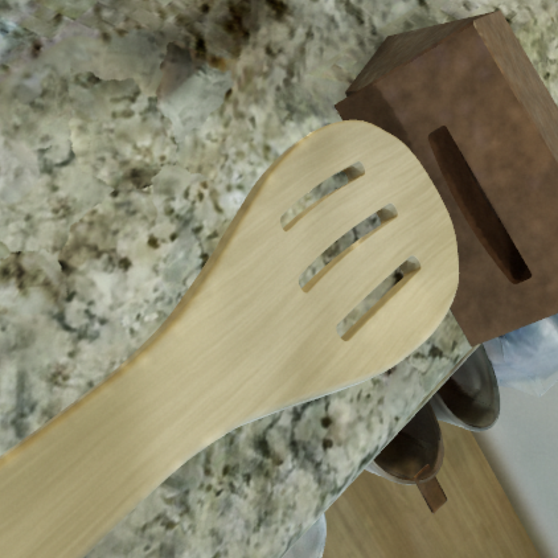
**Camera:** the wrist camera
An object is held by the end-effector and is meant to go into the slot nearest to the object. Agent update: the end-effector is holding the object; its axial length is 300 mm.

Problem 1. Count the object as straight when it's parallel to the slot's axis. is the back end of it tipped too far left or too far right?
left

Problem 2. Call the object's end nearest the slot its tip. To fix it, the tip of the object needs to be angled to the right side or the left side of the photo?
It needs to be angled to the left side.

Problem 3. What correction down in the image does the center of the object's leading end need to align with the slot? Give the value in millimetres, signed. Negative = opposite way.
16

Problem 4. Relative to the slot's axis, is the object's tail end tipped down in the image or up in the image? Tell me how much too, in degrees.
3° down

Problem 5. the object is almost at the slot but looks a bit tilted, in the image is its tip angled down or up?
its tip is angled up.

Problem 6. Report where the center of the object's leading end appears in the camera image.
[426, 185]

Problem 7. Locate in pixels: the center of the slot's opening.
[475, 206]

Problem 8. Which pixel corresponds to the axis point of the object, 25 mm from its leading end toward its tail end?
[390, 216]

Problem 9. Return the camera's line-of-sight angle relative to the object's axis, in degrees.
30

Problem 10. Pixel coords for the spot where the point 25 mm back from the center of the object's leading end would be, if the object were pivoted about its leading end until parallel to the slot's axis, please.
[393, 212]

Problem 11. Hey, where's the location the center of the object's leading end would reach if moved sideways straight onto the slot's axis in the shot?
[443, 239]

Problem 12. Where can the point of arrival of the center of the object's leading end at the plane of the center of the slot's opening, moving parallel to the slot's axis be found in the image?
[459, 158]
